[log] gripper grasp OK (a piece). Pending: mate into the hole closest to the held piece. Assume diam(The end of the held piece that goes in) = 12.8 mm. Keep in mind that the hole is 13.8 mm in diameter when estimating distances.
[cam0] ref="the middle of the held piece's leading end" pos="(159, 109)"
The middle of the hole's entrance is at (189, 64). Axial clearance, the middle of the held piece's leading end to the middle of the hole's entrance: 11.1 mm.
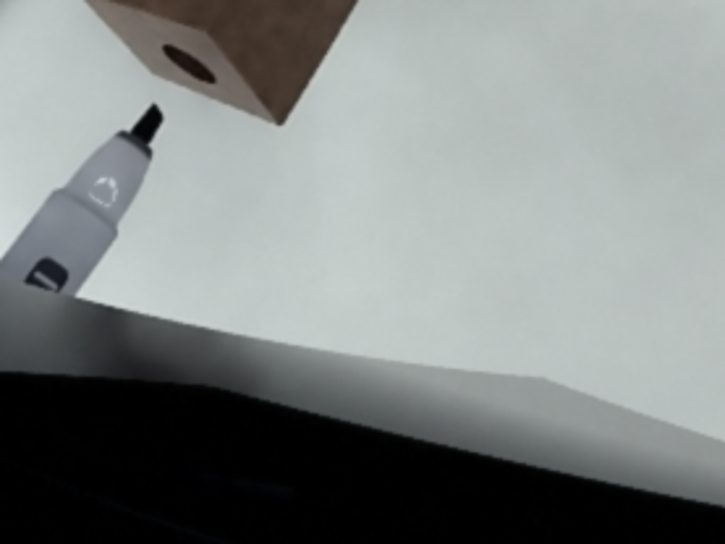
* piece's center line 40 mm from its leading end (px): (48, 262)
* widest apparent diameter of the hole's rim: 65 px
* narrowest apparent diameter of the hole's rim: 17 px
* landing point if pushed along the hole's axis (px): (188, 68)

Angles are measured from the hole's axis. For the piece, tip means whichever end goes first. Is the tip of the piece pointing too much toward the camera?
No

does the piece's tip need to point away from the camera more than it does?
no

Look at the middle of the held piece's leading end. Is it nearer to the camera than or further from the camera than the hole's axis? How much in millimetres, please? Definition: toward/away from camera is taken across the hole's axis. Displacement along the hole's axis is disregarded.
further, 3.0 mm
